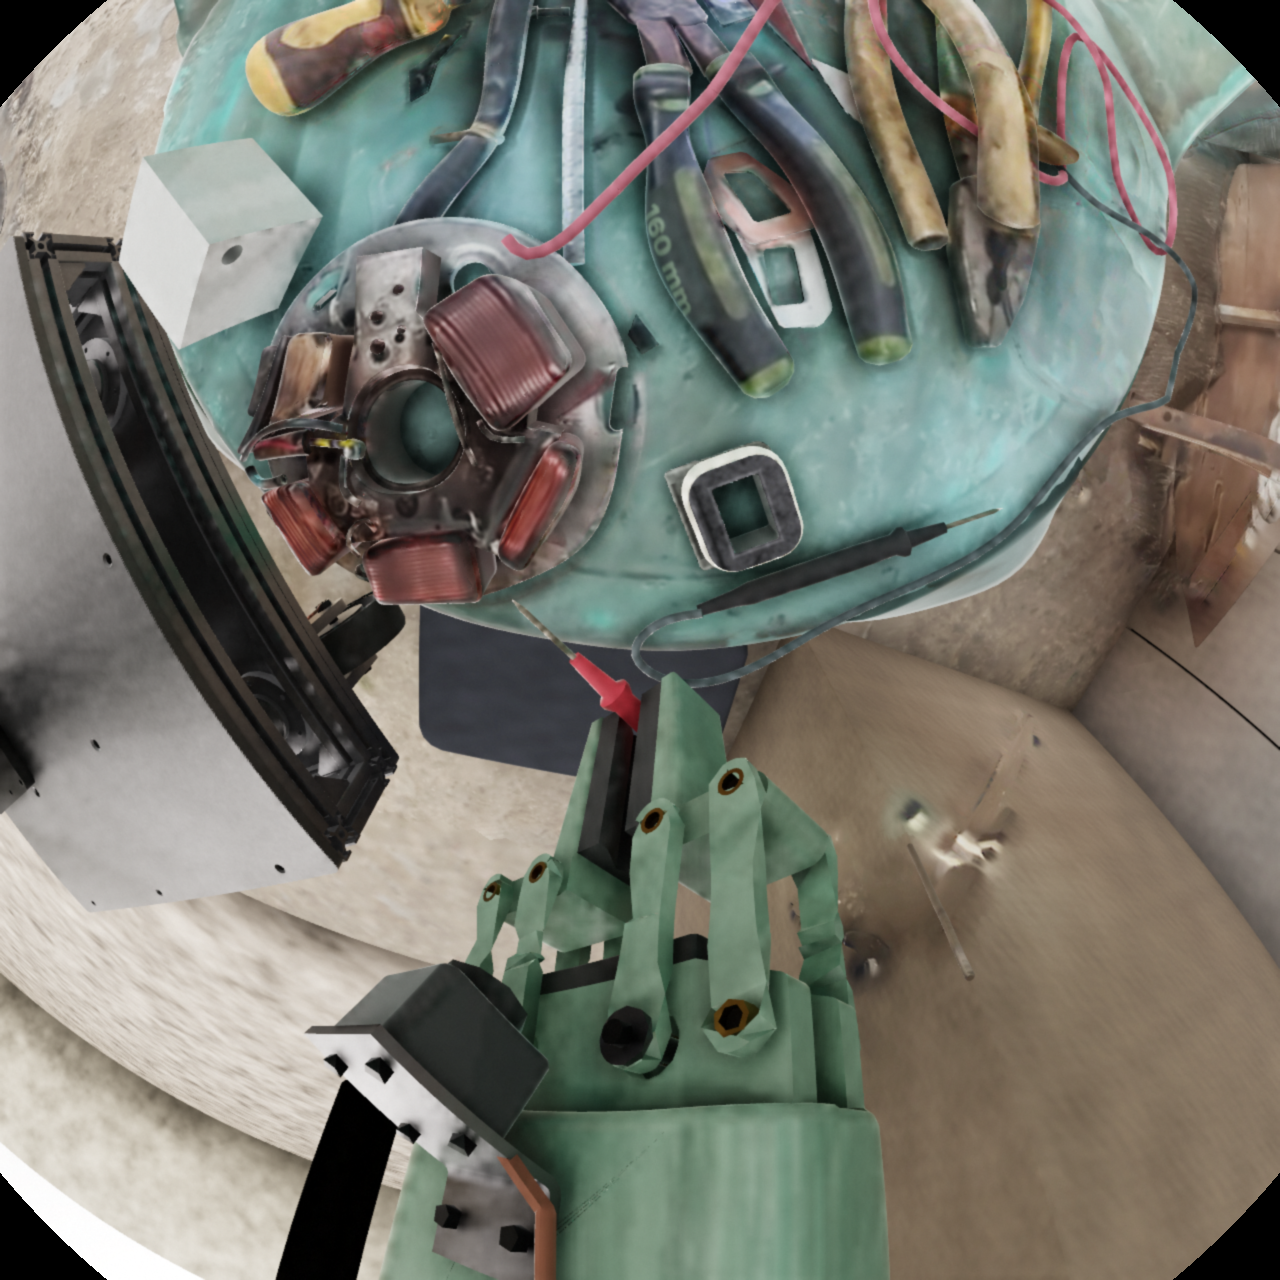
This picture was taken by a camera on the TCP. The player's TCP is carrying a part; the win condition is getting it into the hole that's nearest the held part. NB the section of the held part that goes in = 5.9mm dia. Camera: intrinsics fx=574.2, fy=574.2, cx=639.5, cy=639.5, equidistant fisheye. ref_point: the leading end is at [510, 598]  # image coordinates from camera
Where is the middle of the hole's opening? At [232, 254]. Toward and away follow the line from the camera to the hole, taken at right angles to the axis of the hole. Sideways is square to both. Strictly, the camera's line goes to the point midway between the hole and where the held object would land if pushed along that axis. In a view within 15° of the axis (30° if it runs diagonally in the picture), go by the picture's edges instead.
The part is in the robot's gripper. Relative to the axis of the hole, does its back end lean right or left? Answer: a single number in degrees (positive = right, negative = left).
5

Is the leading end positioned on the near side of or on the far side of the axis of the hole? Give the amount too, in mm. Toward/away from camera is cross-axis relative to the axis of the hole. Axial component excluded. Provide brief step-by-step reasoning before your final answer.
Leading end at [510, 598], hole at [232, 254]
Gap along the axis ≈ 126.5 mm
Pushed straight in, it lands at [232, 271]
Its miss has a component of 12.5 px to the far side
Scale that way ≈ 1.83 px/mm
Offset = 12.5 / 1.83 = 6.8 mm
Answer: 6.8 mm to the far side
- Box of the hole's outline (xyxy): [221, 245, 242, 264]
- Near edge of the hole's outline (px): [228, 249]
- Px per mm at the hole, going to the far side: 1.9
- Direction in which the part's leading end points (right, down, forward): [-0.67, -0.66, -0.35]
